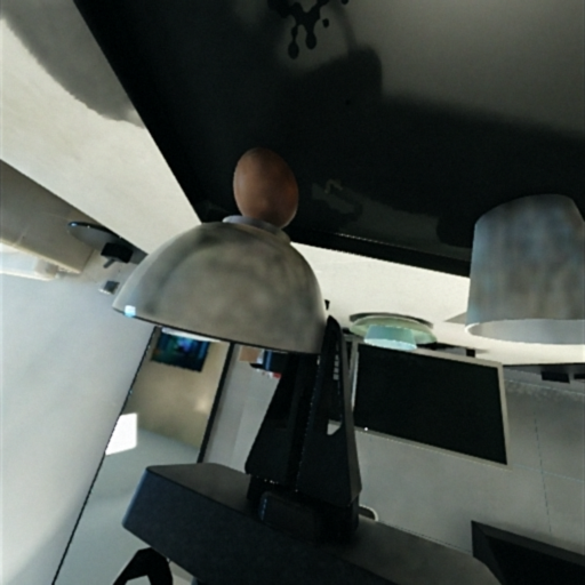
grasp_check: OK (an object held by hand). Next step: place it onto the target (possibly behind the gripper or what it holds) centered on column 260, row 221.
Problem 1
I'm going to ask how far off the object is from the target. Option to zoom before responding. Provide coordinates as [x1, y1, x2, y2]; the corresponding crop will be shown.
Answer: [190, 210, 340, 360]
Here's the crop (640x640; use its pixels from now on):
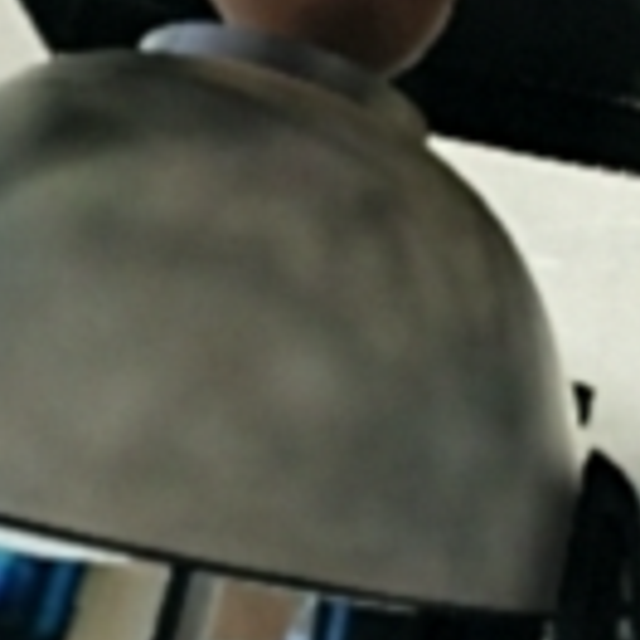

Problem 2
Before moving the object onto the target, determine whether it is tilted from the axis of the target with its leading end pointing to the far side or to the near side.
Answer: Near side

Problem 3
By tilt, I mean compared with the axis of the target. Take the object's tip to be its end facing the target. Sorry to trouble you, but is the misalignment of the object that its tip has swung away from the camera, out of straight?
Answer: No

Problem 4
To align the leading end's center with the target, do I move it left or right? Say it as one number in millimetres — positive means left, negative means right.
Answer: 1

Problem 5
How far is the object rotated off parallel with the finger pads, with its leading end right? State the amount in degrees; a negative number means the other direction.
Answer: 10.8
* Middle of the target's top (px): [300, 49]
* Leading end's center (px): [289, 104]
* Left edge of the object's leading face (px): [141, 54]
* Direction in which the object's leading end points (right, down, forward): [0.23, -0.96, 0.15]
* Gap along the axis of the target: 10 mm
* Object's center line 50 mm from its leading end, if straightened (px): [201, 413]
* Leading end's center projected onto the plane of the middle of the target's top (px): [304, 51]
